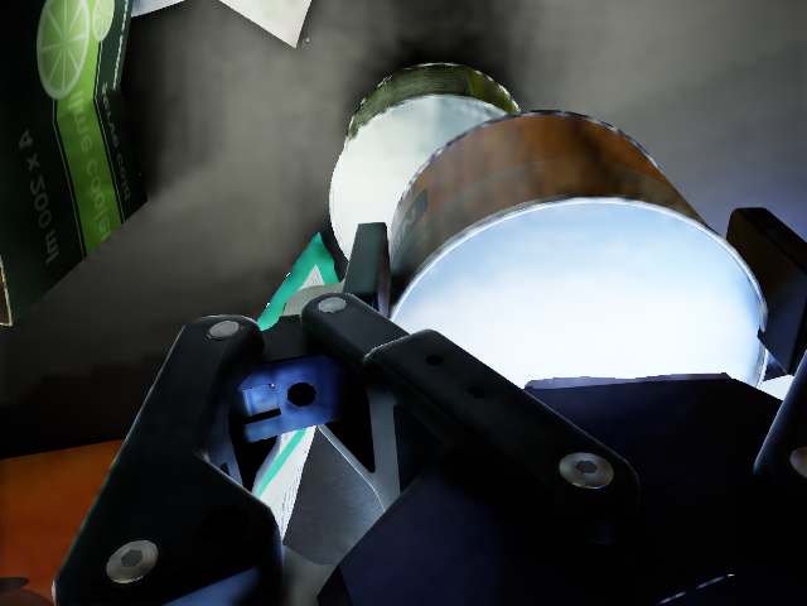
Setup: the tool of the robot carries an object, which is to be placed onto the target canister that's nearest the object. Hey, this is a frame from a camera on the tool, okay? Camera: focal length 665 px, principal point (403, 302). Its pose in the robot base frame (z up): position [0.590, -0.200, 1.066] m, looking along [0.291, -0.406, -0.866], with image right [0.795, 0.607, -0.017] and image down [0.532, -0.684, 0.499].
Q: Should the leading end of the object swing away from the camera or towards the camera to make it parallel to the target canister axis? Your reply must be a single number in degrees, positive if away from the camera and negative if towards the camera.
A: 1

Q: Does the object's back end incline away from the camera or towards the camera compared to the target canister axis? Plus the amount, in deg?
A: Away, 1°

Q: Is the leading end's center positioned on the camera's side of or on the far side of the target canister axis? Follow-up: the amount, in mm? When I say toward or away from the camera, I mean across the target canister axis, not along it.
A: Camera's side, 2.6 mm

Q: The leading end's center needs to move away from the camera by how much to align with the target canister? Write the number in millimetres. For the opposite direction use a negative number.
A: 2.6

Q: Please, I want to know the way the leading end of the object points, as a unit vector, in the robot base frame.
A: [-0.01, 0.02, -1.00]

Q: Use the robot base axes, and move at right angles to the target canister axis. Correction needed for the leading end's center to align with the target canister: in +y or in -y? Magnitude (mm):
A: -y, 22.0 mm

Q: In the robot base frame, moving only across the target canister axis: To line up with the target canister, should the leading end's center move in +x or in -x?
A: -x

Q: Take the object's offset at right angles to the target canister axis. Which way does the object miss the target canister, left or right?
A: right

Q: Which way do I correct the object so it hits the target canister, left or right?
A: left

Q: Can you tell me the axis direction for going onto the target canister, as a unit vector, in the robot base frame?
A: [0.00, 0.00, -1.00]

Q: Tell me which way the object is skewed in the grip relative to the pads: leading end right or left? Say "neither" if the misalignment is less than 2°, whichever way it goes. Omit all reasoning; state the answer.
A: neither

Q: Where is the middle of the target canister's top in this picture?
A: (441, 209)

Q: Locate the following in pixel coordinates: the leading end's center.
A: (530, 252)

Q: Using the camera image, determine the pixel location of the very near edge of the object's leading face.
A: (506, 113)

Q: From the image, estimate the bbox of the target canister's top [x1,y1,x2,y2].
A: [329, 94, 553, 306]

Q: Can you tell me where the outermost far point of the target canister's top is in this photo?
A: (463, 304)

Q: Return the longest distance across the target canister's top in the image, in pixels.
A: 226 px

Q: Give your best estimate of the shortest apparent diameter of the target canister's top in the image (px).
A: 210 px

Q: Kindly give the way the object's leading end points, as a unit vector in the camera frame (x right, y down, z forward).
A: [0.02, -0.52, 0.86]

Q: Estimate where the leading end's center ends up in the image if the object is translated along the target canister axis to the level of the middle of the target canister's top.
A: (507, 187)

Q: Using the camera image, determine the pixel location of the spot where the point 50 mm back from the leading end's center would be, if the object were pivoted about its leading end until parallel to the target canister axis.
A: (561, 343)

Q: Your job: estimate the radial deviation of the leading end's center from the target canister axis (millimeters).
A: 26.2 mm
